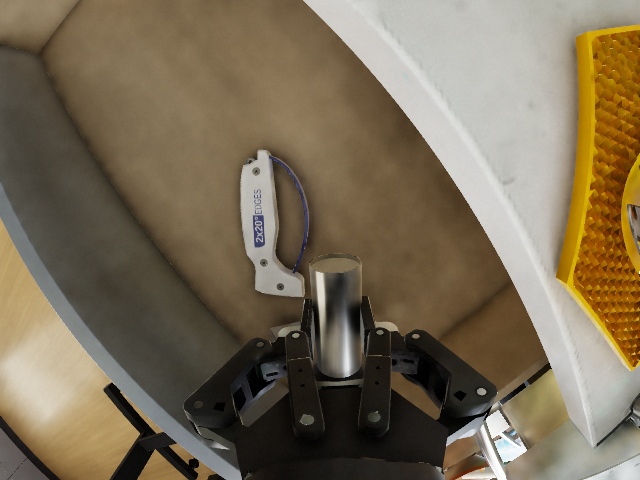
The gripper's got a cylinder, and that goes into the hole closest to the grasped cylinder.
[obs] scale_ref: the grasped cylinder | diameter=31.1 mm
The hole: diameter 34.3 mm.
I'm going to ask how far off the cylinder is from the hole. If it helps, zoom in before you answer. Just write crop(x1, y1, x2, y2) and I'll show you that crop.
crop(250, 240, 430, 420)
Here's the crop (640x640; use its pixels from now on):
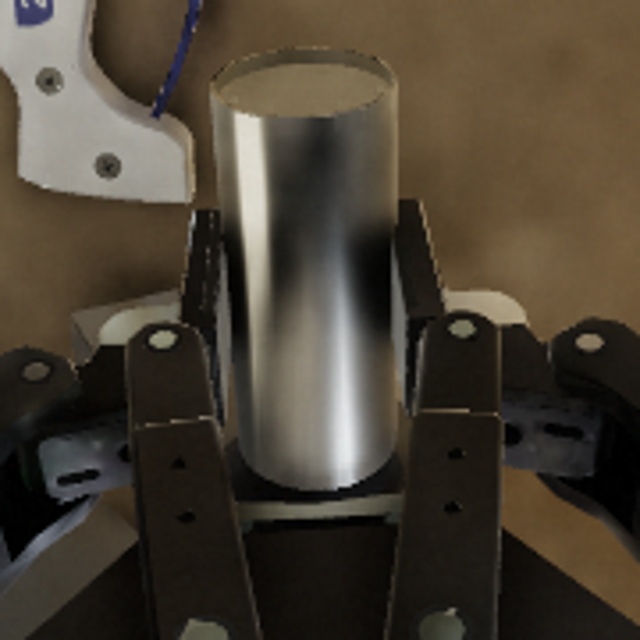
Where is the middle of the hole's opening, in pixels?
[306, 469]
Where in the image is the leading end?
[317, 438]
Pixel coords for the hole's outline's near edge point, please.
[307, 521]
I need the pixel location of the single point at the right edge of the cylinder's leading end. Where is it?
[396, 433]
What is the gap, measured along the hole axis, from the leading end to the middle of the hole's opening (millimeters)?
9.1 mm
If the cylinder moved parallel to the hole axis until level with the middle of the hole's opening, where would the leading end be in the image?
[319, 474]
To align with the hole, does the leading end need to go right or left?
left
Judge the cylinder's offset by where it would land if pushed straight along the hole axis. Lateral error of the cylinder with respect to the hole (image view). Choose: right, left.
Right
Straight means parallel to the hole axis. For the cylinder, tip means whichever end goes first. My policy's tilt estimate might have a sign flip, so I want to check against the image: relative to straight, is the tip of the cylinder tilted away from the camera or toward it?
The tip is tilted away from the camera.
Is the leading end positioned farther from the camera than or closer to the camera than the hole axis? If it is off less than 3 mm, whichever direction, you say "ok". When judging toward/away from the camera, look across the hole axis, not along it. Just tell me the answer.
ok
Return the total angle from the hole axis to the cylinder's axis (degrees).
5 degrees
